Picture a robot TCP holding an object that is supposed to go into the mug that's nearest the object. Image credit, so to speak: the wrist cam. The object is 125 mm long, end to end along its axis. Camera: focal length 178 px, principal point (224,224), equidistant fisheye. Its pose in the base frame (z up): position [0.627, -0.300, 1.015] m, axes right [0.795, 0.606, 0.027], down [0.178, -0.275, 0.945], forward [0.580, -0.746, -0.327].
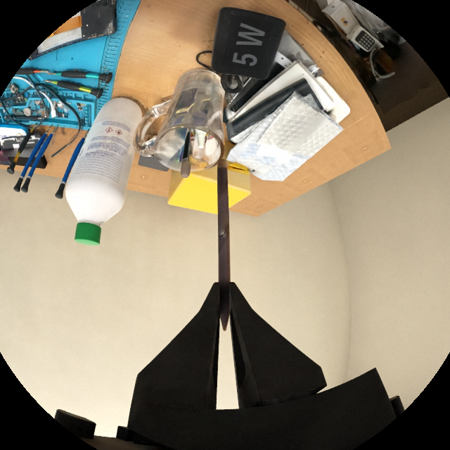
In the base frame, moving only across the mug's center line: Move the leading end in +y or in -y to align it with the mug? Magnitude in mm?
35.6 mm -y

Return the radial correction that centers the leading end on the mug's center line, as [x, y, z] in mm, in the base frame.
[-14.9, -35.6, 0.0]

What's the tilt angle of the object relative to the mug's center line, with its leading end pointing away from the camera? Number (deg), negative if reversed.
-1

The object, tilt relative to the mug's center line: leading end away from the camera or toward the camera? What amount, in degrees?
1 degree toward

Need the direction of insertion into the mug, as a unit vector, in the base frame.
[0.00, 0.00, -1.00]

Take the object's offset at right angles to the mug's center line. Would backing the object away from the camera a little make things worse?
No

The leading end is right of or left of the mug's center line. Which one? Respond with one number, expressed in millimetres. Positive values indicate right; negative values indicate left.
30.6

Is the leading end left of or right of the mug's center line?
Right

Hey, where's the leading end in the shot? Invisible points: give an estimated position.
(222,161)

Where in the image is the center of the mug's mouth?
(188,152)

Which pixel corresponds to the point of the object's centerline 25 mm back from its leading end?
(222,187)

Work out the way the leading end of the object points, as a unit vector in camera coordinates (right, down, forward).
[-0.02, -0.95, 0.31]

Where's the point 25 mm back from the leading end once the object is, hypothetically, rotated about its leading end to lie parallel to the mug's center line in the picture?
(222,187)

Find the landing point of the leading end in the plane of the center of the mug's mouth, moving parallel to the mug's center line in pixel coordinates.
(221,136)
